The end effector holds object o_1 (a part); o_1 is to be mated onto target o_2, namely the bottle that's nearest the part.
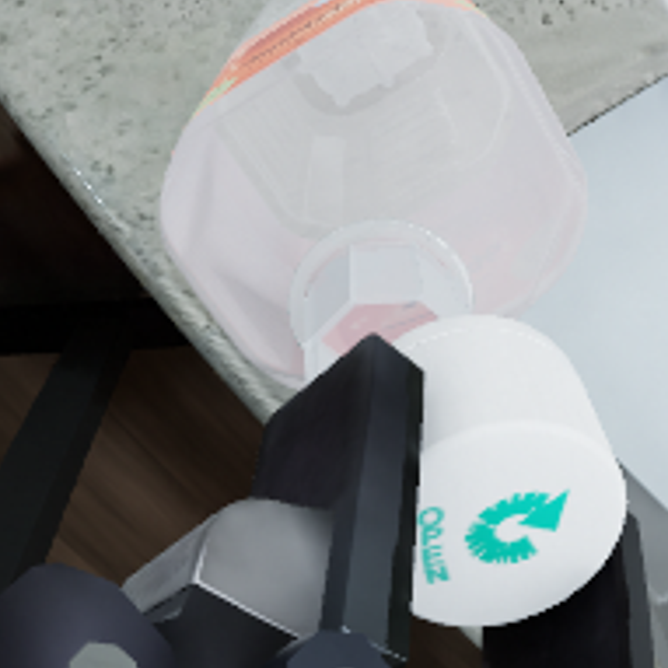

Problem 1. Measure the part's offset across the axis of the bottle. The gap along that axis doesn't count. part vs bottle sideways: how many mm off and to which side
8.7 mm, right
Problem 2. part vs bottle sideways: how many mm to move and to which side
8.7 mm, left
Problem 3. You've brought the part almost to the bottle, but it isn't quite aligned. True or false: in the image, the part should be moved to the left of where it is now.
True
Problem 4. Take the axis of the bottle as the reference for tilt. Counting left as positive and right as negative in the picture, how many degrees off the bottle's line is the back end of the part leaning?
-5°
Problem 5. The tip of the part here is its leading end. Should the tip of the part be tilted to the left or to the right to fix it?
The tip should be tilted to the right.
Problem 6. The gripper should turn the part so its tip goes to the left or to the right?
So the tip goes to the right.
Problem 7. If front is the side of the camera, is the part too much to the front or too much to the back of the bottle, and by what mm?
Too much to the front, 1.9 mm.
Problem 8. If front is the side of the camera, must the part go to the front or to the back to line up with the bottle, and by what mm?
To the back, 1.9 mm.
